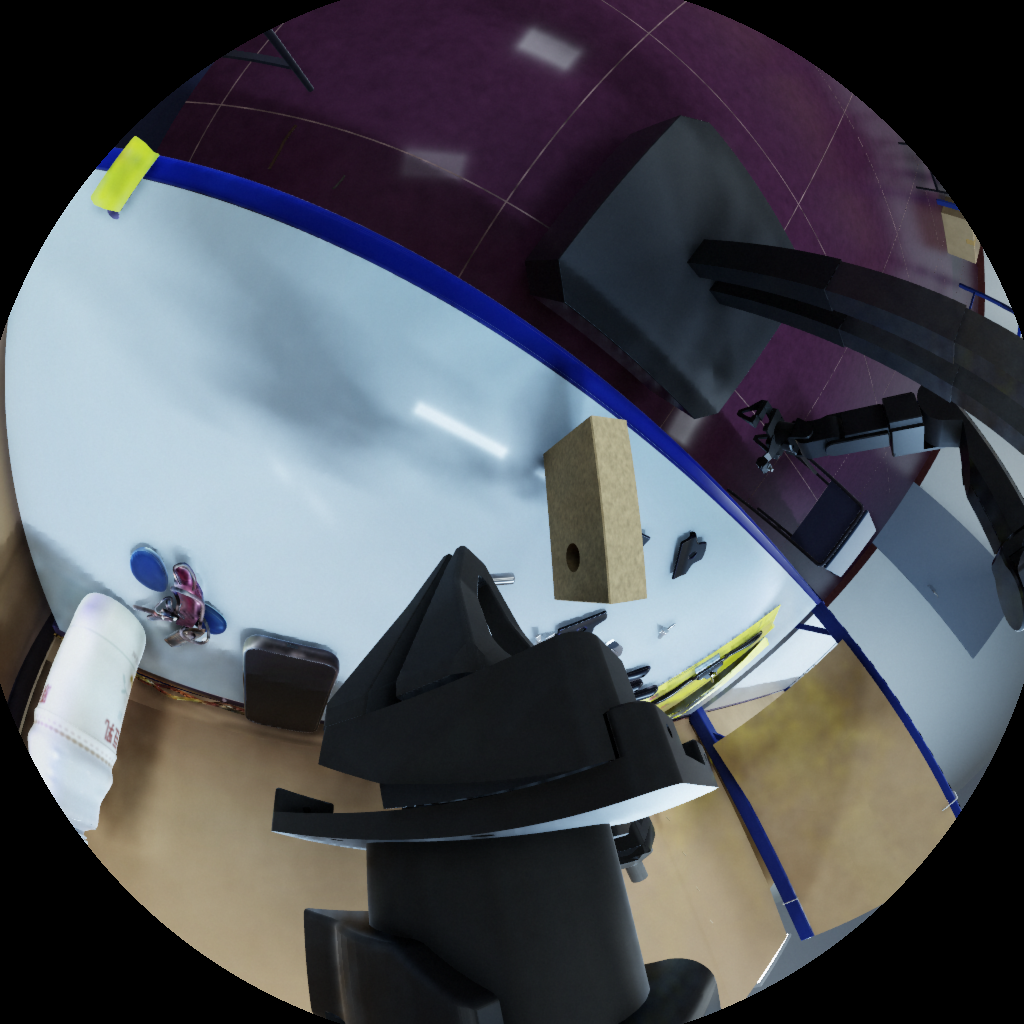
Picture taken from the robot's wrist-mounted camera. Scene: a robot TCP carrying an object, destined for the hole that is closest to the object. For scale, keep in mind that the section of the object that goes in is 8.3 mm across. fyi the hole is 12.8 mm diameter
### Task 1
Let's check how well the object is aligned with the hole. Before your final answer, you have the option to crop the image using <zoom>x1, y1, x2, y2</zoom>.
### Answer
<zoom>480, 530, 610, 660</zoom>
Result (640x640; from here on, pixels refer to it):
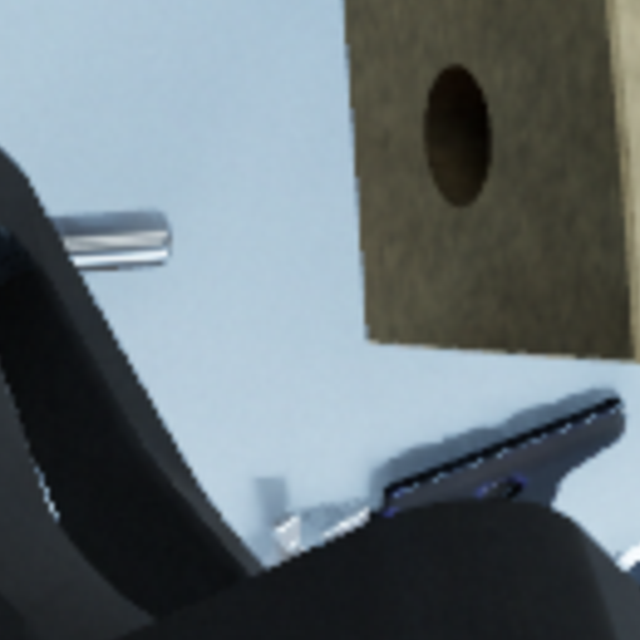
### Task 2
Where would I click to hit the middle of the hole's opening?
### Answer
(456, 136)
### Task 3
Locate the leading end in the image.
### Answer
(166, 237)
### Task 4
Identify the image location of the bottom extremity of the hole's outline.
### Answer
(461, 207)
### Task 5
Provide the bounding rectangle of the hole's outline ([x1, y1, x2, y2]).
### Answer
[424, 65, 491, 207]
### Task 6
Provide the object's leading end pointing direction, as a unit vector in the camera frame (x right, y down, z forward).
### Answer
[0.96, -0.02, 0.27]
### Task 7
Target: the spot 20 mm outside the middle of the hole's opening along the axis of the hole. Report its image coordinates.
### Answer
(250, 148)
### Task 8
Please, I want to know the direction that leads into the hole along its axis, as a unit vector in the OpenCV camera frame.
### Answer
[0.95, 0.00, 0.32]
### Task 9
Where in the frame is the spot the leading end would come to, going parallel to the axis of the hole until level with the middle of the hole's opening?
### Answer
(465, 214)
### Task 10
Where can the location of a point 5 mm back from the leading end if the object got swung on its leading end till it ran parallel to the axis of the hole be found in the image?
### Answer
(108, 240)
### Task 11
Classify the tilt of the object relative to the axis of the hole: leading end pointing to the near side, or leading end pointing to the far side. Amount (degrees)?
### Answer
Near side, 3 degrees
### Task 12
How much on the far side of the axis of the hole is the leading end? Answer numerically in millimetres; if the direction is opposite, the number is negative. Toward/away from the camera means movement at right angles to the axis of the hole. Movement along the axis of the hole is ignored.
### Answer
-0.6
